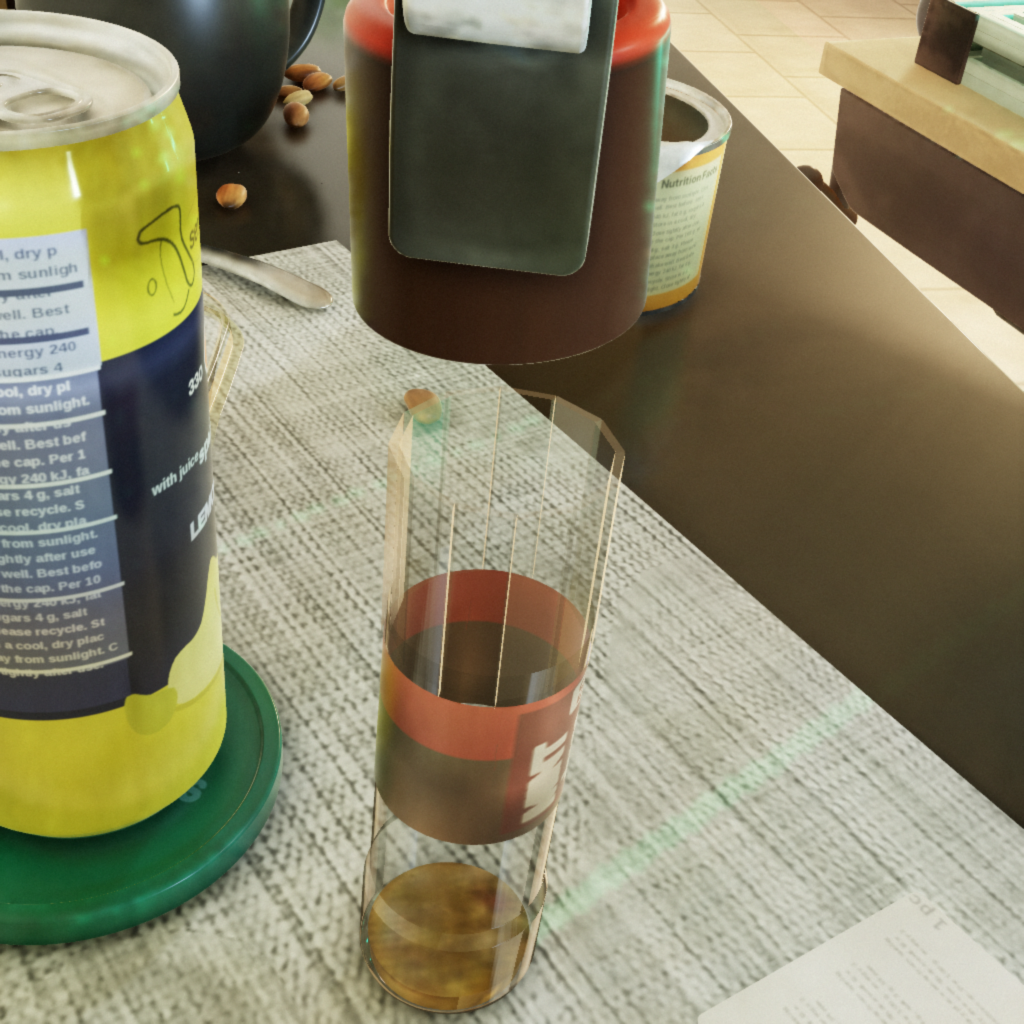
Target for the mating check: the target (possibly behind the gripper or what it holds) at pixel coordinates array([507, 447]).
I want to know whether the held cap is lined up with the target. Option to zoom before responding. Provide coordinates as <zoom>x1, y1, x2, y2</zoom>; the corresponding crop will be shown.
<zoom>190, 150, 700, 660</zoom>
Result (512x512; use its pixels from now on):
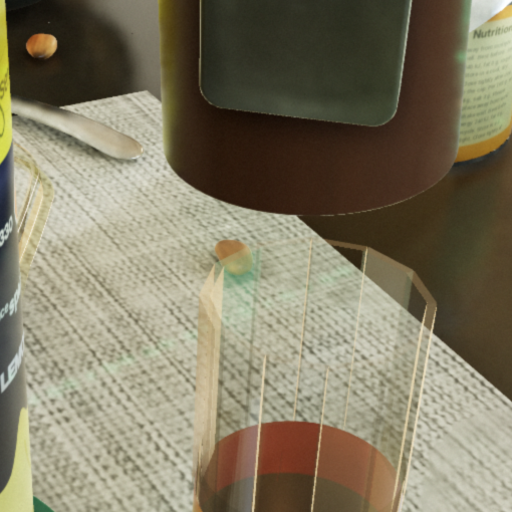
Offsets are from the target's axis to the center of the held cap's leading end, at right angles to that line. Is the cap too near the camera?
No
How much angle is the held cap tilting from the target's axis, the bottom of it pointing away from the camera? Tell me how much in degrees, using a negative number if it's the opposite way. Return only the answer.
1
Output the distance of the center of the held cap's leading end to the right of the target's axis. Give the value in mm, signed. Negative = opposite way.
-3
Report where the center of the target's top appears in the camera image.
(318, 298)
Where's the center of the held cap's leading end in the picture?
(310, 142)
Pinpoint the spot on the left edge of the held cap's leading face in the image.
(164, 138)
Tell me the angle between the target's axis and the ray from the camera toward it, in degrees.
56°
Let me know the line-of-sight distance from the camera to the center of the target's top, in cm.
18.6 cm
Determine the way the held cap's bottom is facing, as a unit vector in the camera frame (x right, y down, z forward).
[-0.01, 0.80, 0.60]
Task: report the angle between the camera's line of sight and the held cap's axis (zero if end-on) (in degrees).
62°
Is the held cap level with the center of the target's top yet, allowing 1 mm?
no
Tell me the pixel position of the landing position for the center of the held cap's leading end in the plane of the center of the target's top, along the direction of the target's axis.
(298, 279)
